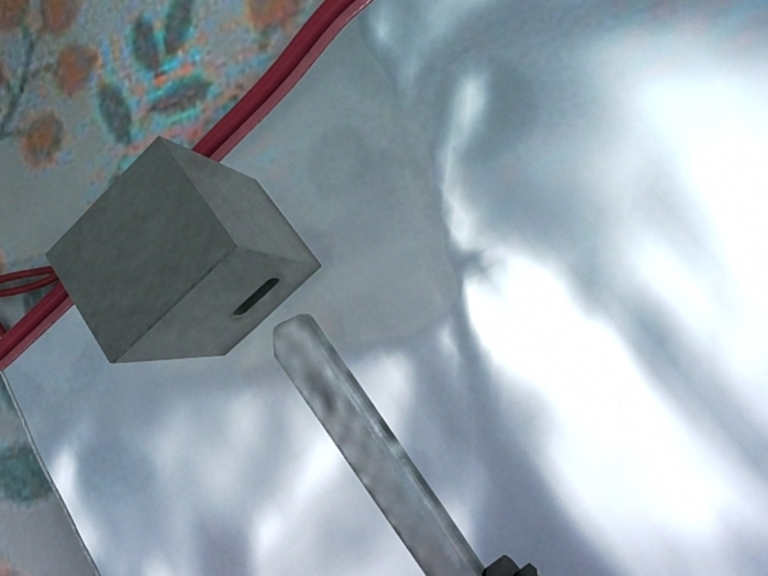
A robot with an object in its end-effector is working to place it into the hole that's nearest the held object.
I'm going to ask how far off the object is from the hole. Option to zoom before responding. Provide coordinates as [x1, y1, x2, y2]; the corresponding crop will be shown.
[180, 250, 450, 520]
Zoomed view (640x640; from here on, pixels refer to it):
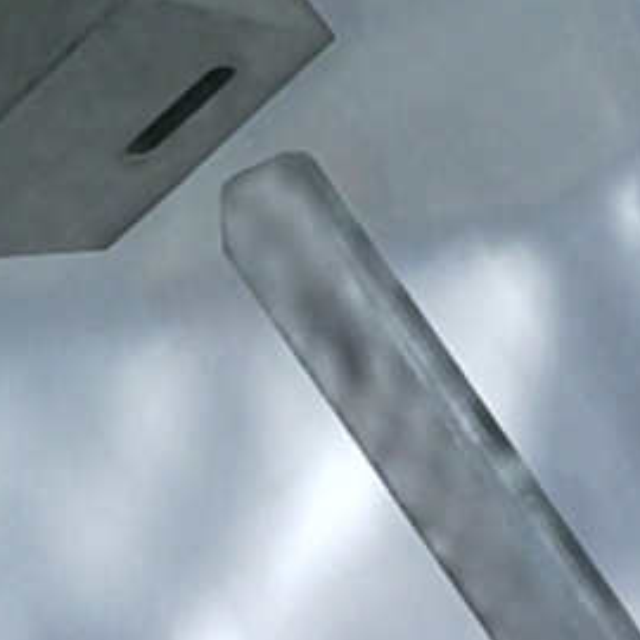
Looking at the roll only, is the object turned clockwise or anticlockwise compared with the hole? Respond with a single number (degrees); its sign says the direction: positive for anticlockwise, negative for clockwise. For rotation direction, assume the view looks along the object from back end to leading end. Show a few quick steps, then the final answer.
Across its leading end, its midline runs from [219, 190] to [264, 149]
Matched to the hole, that would run from [217, 190] to [266, 148]
So it's rolled about 6° anticlockwise
Answer: 6
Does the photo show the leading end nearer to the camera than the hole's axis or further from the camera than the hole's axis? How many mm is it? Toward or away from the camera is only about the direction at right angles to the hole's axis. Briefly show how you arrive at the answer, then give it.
Leading end at [242, 170], hole at [180, 111]
Gap along the axis ≈ 9.9 mm
Pushed straight in, it lands at [197, 106]
Its miss has a component of 5.2 px further from the camera
Scale that way ≈ 2.97 px/mm
Offset = 5.2 / 2.97 = 1.8 mm
Answer: Further, 1.8 mm
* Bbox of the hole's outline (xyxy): [125, 66, 235, 154]
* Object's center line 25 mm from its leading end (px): [360, 340]
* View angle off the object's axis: 74°
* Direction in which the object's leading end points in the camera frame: [-0.59, -0.78, 0.23]
